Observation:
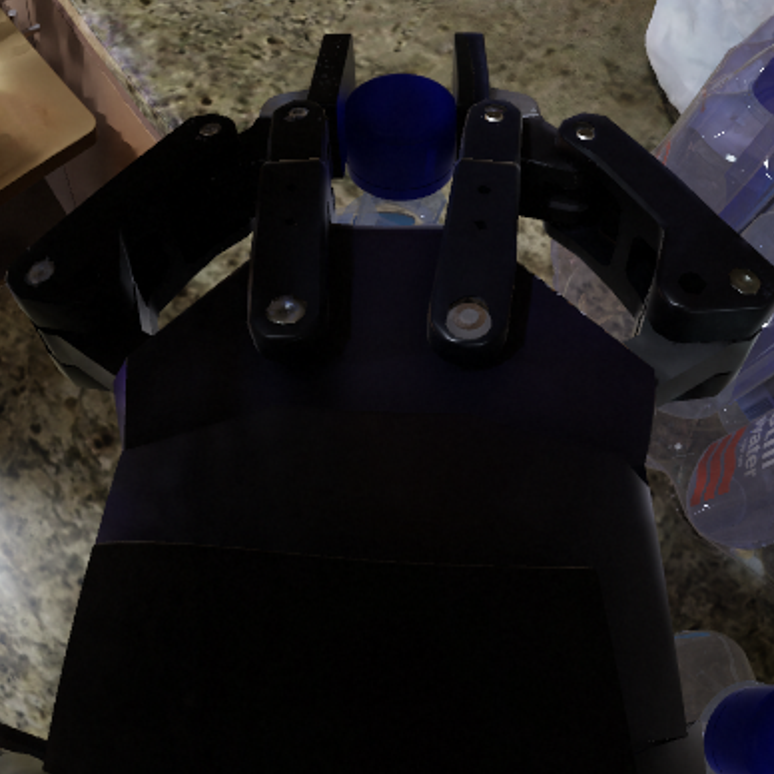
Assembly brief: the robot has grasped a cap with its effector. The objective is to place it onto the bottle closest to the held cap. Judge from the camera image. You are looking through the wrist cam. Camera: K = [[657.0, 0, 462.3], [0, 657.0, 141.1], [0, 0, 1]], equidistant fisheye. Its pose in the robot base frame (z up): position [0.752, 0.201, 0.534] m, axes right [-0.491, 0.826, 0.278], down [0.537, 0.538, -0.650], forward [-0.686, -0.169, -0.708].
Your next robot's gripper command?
Tilt the cap's top 13.9° to the right and 4.2° toward the viewer, pivoting on its lower end. Shift the cap 4 mm to the right. Then push it straight on.
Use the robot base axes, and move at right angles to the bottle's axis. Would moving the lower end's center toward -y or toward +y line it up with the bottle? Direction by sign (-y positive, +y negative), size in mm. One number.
-4
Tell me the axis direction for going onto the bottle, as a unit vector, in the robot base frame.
[0.00, 0.00, -1.00]
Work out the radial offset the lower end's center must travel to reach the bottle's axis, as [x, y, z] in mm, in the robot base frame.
[-0.7, 4.3, 0.0]
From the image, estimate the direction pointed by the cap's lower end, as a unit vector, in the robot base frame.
[-0.01, 0.25, -0.97]
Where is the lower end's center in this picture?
(401, 162)
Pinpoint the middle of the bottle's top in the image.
(405, 196)
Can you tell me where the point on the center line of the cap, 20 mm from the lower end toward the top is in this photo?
(400, 102)
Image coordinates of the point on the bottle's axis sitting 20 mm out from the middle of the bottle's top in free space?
(422, 151)
